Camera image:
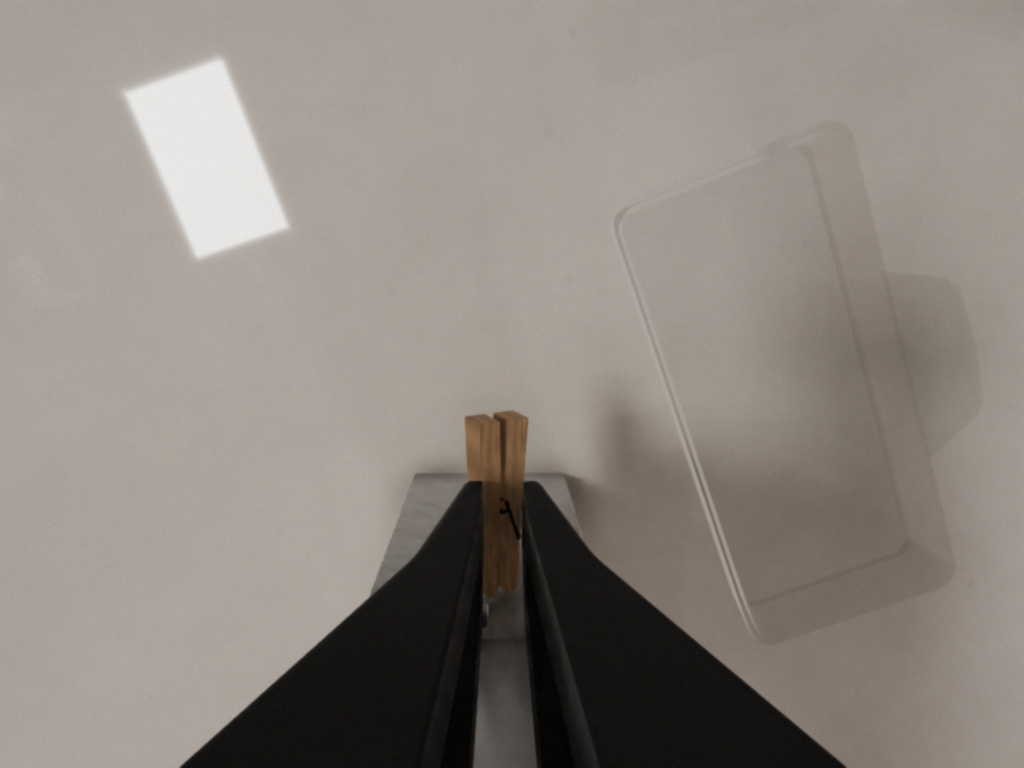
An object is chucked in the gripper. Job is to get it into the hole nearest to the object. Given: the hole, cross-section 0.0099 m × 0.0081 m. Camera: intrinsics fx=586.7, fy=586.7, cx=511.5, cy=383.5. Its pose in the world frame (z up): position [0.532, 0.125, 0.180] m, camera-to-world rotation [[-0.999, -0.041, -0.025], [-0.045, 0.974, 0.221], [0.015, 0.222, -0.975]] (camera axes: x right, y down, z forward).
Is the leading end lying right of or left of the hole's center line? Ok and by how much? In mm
right, 6.4 mm

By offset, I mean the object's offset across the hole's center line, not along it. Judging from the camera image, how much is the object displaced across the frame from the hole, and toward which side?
6.4 mm toward the right

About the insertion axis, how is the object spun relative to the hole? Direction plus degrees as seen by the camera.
CCW 28°

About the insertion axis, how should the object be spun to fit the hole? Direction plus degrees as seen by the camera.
CW 28°

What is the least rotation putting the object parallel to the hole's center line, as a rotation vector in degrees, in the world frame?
[0, 0, 1]

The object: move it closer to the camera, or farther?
Closer

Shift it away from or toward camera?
Toward

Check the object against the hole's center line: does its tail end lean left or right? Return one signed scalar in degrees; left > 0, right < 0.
-1

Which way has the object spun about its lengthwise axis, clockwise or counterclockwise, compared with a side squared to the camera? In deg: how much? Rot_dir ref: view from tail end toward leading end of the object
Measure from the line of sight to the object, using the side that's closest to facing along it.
counterclockwise, 28 degrees

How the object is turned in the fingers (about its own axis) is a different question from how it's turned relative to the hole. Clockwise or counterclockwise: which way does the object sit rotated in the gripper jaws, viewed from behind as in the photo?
Counterclockwise

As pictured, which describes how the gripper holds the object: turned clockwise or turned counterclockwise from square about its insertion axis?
It's held turned counterclockwise from square.

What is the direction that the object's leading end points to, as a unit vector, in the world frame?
[-0.02, 1.00, 0.01]

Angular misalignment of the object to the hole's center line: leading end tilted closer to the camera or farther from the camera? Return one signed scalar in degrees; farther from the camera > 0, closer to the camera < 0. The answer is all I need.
0

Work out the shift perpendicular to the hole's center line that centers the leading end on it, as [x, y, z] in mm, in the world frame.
[6.1, 0.3, 6.2]

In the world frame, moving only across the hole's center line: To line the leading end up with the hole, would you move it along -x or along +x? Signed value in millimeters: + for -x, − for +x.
-6.1

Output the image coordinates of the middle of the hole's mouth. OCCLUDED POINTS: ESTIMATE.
(462, 615)

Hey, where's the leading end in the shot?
(494, 586)

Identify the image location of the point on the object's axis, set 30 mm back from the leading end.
(496, 448)

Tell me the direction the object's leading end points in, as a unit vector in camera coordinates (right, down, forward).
[-0.02, 0.98, 0.21]

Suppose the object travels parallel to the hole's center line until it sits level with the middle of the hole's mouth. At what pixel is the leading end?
(494, 597)
